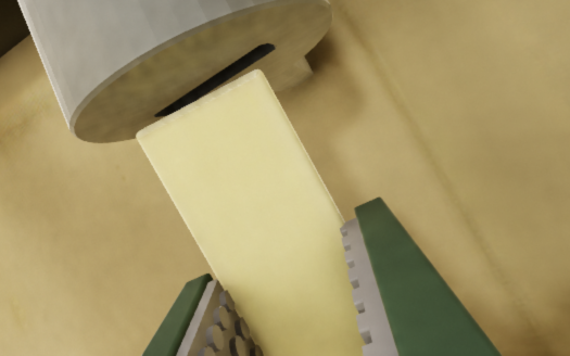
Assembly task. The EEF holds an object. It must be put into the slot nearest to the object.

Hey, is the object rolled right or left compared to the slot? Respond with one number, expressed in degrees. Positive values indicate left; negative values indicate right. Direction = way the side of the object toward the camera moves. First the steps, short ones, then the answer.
Across its leading end, its midline runs from x=136, y=132 to x=258, y=66
Matched to the slot, that would run from x=144, y=127 to x=255, y=68
So it's rolled about 14° right
Answer: -14
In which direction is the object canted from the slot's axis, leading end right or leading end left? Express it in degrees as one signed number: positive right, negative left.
-3
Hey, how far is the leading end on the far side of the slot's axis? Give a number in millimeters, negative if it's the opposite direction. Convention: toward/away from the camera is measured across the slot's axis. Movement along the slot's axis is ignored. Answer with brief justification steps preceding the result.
Leading end at x=195, y=100, slot at x=213, y=83
Gap along the axis ≈ 3.3 mm
Pushed straight in, it lands at x=187, y=81
Its miss has a component of 12.0 px closer to the camera
Scale that way ≈ 1.62 px/mm
Offset = 12.0 / 1.62 = 7.4 mm
Answer: -7.4
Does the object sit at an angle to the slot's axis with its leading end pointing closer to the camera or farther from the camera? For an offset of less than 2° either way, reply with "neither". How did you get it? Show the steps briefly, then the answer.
If it were straight, the object would be seen about 76° from end-on
It's seen about 91° from end-on
Its rear end leans 91 - 76 = 15° farther from the camera, so its leading end points closer to the camera
Answer: closer
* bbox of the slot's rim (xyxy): [149, 42, 279, 117]
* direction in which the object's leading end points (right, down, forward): [-0.48, -0.88, -0.08]
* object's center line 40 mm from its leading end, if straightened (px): x=316, y=355
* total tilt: 15°
